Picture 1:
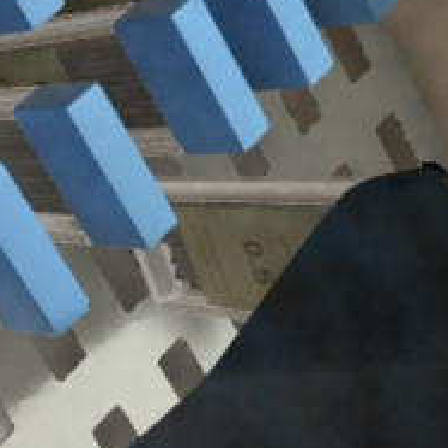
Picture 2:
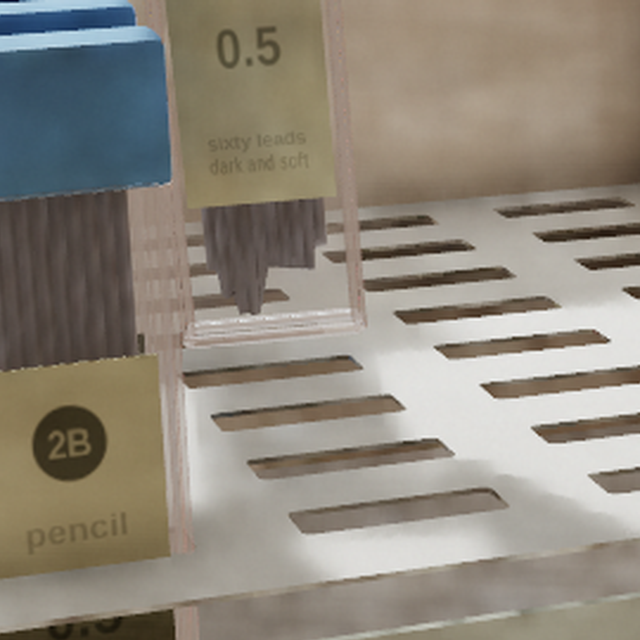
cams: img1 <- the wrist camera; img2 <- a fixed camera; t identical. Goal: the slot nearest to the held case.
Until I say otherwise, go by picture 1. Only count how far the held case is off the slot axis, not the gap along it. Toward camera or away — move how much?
4.2 mm toward the camera.
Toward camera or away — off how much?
4.2 mm away from the camera.
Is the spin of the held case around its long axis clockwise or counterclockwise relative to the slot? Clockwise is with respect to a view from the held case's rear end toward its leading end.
Clockwise
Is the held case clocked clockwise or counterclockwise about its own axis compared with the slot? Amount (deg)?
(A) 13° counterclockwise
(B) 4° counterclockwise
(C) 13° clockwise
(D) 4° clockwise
C
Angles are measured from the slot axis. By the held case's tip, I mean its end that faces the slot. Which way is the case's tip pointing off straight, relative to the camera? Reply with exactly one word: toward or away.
away
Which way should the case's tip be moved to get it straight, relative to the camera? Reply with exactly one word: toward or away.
toward
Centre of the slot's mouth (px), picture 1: [110, 252]
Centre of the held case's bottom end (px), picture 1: [147, 243]
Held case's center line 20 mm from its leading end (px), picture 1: [229, 249]
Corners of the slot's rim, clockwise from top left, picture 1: [64, 214], [93, 187], [154, 288], [127, 316]
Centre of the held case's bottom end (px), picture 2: [274, 333]
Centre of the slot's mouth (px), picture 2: [271, 371]
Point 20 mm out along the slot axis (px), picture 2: [262, 168]
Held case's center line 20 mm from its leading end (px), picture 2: [256, 137]
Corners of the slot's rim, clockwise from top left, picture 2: [174, 373], [350, 354], [367, 370], [187, 389]
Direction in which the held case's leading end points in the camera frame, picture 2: [0.04, 0.90, 0.42]
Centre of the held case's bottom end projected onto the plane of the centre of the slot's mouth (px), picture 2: [275, 358]
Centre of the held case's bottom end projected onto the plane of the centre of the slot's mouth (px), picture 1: [135, 242]
